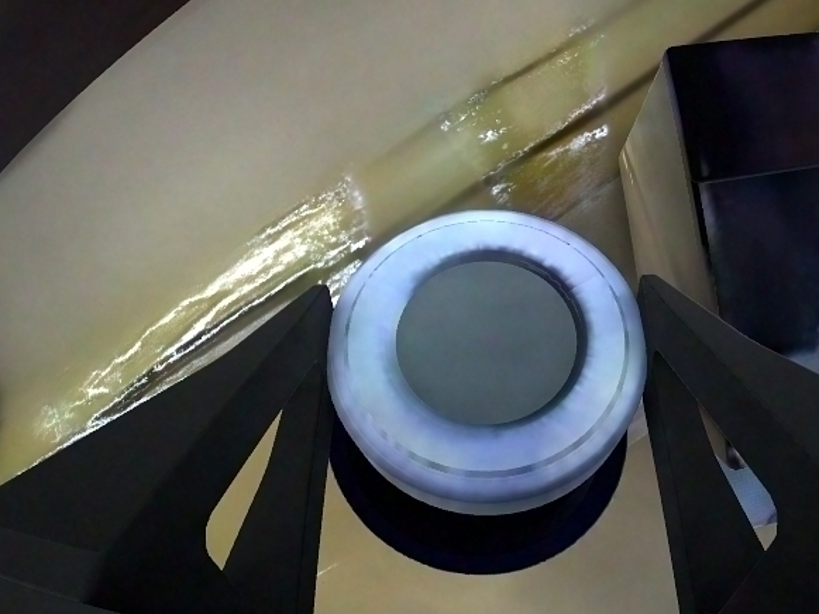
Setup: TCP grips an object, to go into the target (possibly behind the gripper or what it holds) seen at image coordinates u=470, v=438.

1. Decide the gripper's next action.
Swing the object's back end 5 degrees left and 29 degrees down in the image, pivoting on its leading end. Shift the object 6.2 mm left and 20.0 mm down in the image. Then guide it straight in.
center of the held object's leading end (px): [486, 367]
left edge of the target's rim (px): [345, 431]
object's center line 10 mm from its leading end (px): [486, 347]
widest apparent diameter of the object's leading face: 295 px
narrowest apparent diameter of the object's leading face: 269 px
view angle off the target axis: 16 degrees
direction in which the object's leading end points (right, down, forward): [0.00, 0.62, 0.79]
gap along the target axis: 21.2 mm
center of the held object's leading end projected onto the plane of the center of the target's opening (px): [496, 357]
